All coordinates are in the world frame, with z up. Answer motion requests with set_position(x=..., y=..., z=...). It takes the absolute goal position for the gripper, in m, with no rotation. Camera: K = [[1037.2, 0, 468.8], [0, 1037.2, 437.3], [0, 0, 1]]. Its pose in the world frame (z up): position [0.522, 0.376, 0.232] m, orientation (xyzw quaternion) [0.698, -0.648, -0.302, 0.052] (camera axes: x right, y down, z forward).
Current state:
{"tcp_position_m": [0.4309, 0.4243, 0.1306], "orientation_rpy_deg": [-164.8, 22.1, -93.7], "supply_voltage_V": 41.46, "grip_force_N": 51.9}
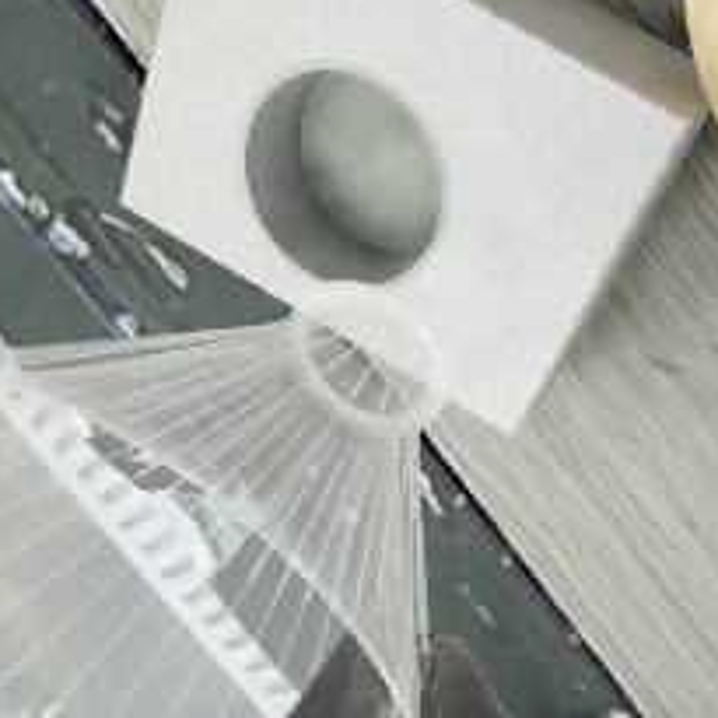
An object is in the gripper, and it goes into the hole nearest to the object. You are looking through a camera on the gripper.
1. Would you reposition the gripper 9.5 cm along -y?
set_position(x=0.4309, y=0.3293, z=0.1306)
